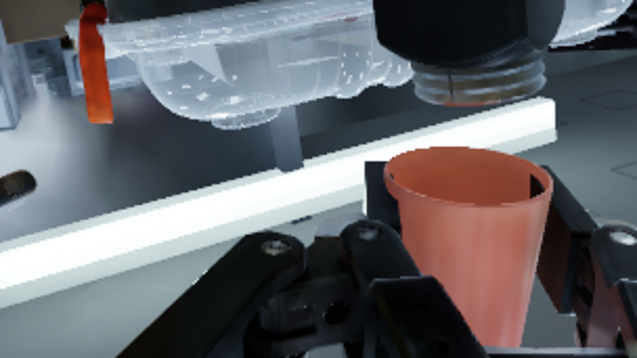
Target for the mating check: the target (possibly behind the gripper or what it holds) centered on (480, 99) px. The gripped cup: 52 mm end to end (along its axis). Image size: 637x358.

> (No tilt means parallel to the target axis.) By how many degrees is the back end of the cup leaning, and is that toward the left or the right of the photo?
8°, toward the left.
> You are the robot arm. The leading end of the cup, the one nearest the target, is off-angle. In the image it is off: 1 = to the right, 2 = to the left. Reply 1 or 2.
1
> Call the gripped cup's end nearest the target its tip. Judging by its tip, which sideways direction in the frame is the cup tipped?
Right
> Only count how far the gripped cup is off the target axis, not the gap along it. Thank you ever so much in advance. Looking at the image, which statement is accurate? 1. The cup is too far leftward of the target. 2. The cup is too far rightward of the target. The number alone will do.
1
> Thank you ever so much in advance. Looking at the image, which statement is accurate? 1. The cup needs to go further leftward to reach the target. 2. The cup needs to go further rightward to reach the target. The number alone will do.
2
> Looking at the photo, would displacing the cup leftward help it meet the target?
No
